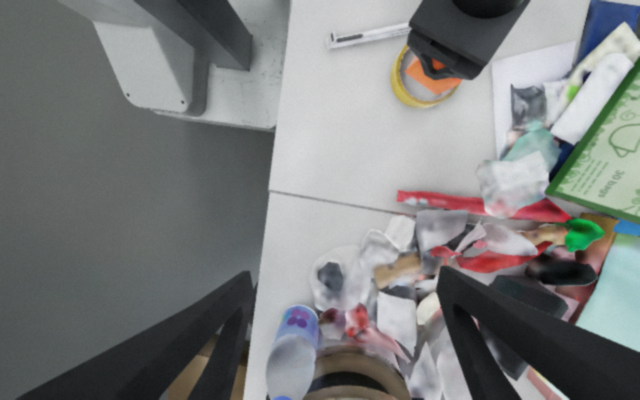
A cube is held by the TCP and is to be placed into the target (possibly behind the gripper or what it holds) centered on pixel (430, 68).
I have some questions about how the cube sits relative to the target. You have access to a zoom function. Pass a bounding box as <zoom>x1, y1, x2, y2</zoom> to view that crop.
<zoom>350, 0, 490, 140</zoom>
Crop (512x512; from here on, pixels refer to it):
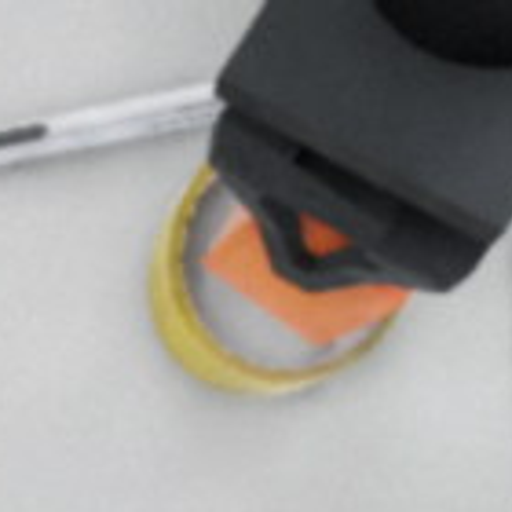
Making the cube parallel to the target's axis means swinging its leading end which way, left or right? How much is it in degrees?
5.8 degrees right
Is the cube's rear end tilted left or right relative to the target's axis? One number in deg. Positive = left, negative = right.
-5.8
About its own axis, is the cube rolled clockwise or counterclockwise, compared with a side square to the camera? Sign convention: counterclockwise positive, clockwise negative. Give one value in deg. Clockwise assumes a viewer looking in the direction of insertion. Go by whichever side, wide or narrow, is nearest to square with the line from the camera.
19.9
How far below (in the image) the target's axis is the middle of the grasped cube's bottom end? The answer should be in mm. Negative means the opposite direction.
0.9
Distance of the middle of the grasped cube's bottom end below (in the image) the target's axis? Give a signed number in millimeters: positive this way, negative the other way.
0.9
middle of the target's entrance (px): [295, 249]
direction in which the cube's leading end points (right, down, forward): [-0.06, -0.14, 0.99]
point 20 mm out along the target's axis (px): [319, 229]
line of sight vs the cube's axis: 30.8 degrees
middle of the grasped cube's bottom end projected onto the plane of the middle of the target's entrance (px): [291, 252]
